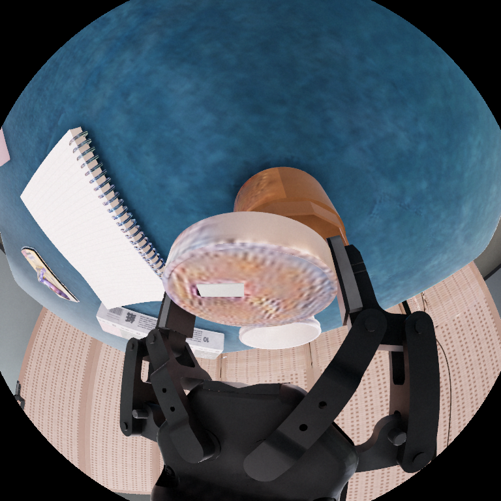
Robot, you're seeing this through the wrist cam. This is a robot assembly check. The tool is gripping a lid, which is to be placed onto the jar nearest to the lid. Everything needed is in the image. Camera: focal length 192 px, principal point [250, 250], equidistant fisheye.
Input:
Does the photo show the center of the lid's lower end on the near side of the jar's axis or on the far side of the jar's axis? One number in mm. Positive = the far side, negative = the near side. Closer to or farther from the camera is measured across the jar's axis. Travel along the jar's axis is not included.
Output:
-14
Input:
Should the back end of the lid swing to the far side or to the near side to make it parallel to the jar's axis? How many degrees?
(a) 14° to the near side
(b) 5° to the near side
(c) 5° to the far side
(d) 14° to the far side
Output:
b
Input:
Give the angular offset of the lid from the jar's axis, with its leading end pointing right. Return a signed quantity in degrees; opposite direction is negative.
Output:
2
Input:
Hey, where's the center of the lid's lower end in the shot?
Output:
[250, 275]
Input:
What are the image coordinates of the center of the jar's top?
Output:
[291, 263]
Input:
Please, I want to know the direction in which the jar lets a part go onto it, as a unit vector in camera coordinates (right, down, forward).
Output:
[0.01, -0.71, 0.71]
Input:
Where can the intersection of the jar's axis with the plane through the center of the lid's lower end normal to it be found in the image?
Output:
[295, 286]
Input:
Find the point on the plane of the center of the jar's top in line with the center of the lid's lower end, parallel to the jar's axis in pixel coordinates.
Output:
[250, 251]
